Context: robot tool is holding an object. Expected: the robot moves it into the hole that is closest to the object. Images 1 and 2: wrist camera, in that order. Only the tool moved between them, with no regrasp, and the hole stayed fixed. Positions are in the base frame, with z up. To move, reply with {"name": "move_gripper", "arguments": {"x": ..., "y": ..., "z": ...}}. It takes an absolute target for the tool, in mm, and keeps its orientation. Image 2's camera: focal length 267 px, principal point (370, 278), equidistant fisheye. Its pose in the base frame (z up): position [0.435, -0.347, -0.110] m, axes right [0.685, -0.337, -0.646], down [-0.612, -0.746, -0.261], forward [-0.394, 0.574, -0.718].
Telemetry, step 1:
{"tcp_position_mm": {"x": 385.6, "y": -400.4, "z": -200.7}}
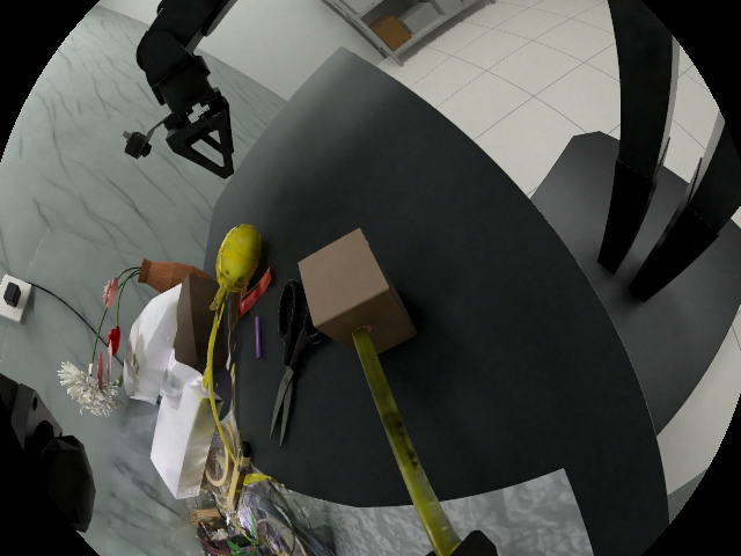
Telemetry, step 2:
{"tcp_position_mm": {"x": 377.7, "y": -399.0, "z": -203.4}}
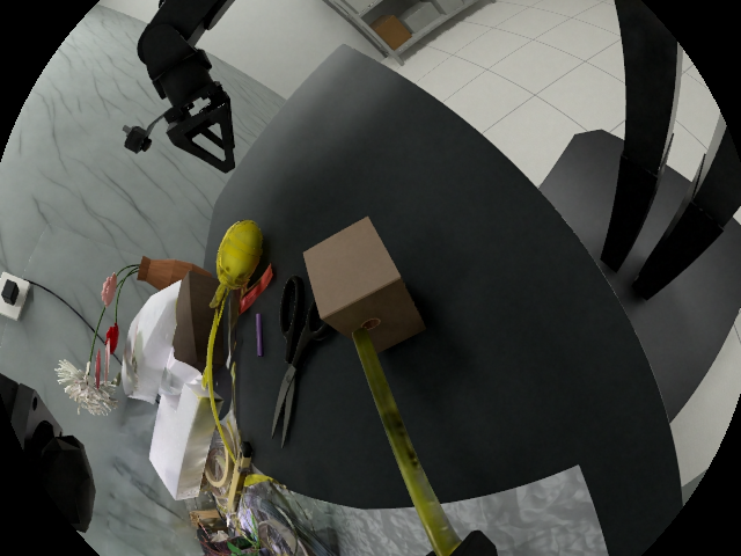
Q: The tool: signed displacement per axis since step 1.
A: {"x": -7.9, "y": 1.4, "z": -2.7}

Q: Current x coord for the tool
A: 377.7 mm

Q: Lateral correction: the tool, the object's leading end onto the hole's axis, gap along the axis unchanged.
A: {"name": "move_gripper", "arguments": {"x": 381.8, "y": -399.0, "z": -208.4}}
